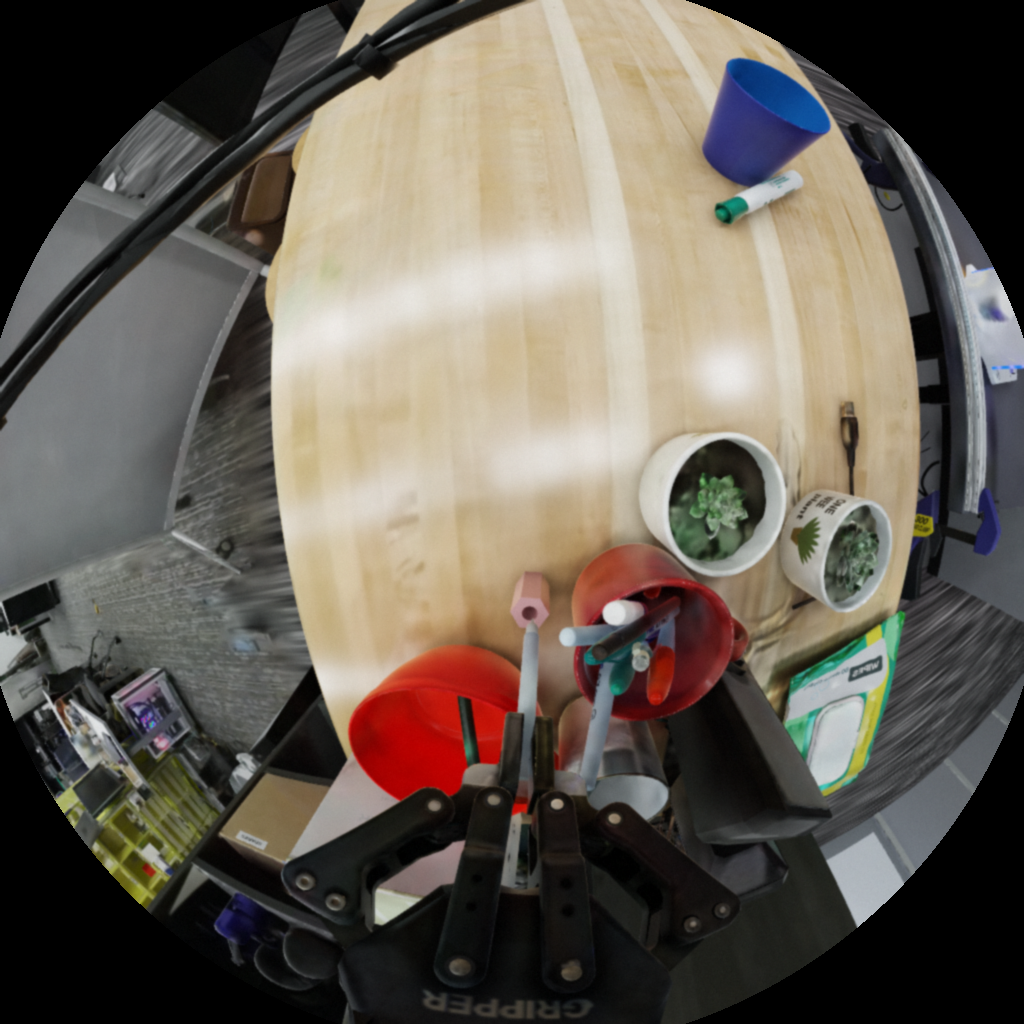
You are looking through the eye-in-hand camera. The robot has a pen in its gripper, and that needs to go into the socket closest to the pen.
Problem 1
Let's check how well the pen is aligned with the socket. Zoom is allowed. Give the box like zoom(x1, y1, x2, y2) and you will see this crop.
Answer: zoom(480, 580, 580, 680)
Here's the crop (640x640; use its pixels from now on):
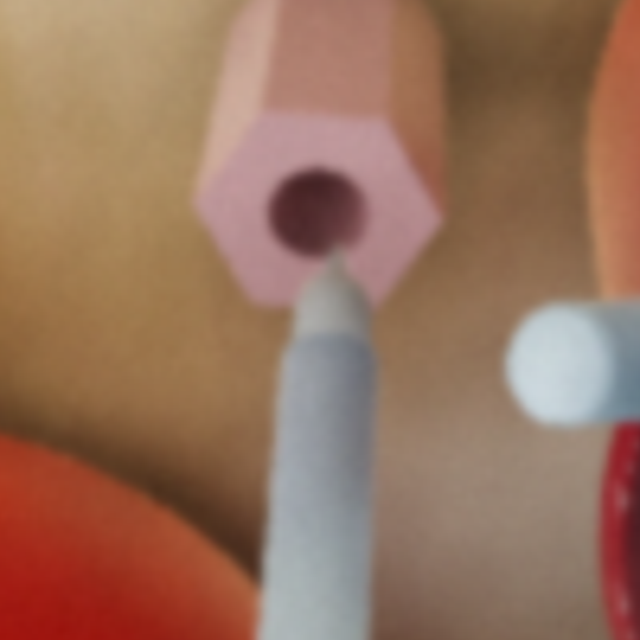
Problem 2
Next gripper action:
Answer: Swing the pen's tail end 18.2° to the near side, pivoting on its leading end. Move the pen 2.0 mm left and 2.1 mm to the far side. Then guide it straight in.
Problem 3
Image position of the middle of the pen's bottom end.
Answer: (337, 245)
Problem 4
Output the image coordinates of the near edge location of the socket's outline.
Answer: (322, 168)
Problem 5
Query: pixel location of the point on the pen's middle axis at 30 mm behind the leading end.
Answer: (321, 514)
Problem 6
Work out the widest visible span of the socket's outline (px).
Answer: 102 px
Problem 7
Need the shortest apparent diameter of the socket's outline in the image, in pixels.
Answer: 90 px
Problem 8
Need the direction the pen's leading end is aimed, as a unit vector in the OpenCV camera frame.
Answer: [0.08, -0.48, 0.87]
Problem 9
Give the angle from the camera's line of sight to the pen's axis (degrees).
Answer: 45.3°
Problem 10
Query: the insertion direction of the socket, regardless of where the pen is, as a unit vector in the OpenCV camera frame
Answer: [0.09, -0.19, 0.98]
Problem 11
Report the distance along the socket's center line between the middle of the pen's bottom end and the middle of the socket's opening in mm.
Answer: 9.9 mm
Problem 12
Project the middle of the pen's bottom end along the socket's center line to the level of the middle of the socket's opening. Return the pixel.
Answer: (342, 196)
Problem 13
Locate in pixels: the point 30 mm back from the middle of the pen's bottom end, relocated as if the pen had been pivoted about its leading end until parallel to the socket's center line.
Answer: (322, 423)
